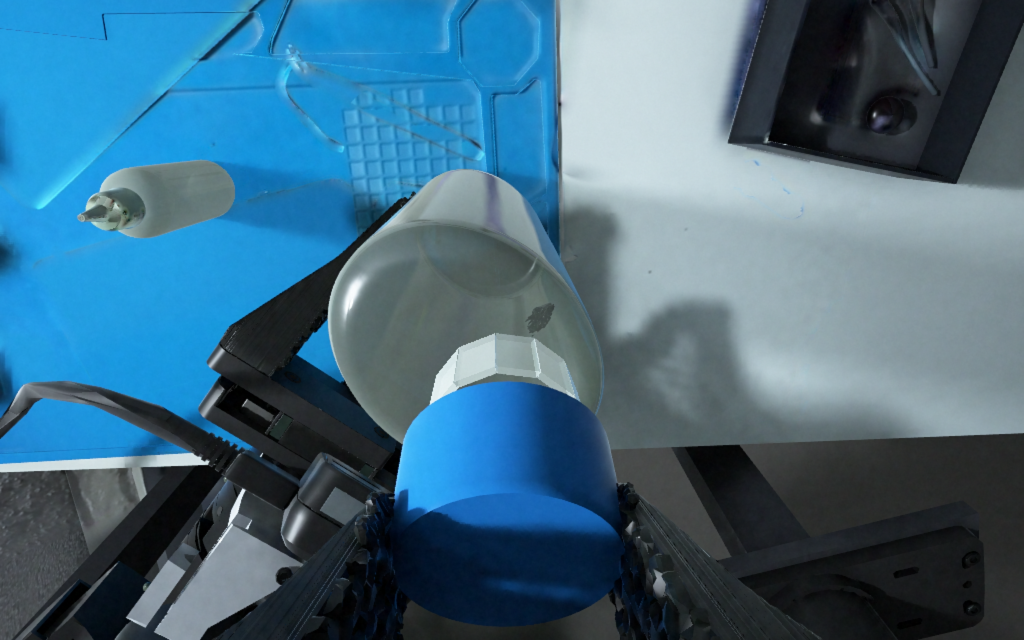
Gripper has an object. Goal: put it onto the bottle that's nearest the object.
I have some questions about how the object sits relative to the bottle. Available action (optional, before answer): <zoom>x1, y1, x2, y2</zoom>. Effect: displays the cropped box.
<zoom>320, 210, 680, 570</zoom>
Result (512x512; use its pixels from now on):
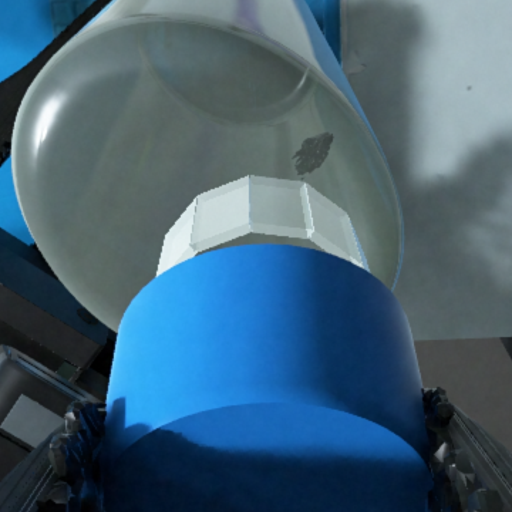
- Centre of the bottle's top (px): (265, 331)
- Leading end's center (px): (264, 354)
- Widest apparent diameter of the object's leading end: 295 px
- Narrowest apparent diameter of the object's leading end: 199 px
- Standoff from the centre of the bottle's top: 6.2 mm
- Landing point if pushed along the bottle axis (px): (263, 329)
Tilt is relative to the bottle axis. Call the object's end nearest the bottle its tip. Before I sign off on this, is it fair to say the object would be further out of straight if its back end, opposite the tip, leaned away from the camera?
Yes
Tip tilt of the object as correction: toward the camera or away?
As correction, the tip should be tilted 17° away from the camera.
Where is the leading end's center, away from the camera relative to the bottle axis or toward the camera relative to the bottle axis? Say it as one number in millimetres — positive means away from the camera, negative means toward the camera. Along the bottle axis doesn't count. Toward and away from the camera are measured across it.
-0.3
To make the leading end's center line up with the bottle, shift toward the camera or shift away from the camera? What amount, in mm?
Away, 0.3 mm
